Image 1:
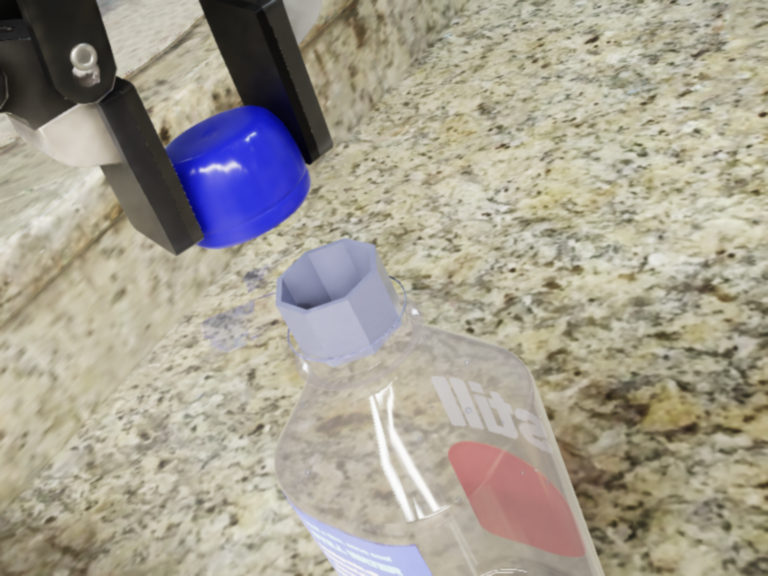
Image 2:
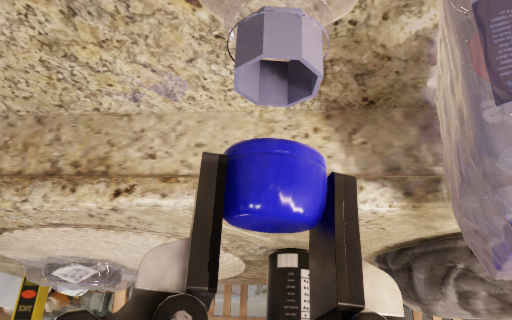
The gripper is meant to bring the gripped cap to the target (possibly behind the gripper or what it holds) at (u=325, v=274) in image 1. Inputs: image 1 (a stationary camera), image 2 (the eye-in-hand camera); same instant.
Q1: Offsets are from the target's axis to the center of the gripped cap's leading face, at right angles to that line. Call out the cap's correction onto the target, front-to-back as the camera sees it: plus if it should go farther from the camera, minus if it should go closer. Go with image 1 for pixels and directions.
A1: -12.4 mm
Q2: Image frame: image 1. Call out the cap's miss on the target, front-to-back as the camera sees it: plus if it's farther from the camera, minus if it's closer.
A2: +12.4 mm
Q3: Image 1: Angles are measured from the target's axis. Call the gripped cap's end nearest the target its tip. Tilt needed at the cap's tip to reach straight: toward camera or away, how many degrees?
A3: Away, 4.5°
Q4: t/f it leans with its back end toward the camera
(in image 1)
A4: false
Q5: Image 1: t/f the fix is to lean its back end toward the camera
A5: true
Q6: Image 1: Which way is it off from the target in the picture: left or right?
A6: Left
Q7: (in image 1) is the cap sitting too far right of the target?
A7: no
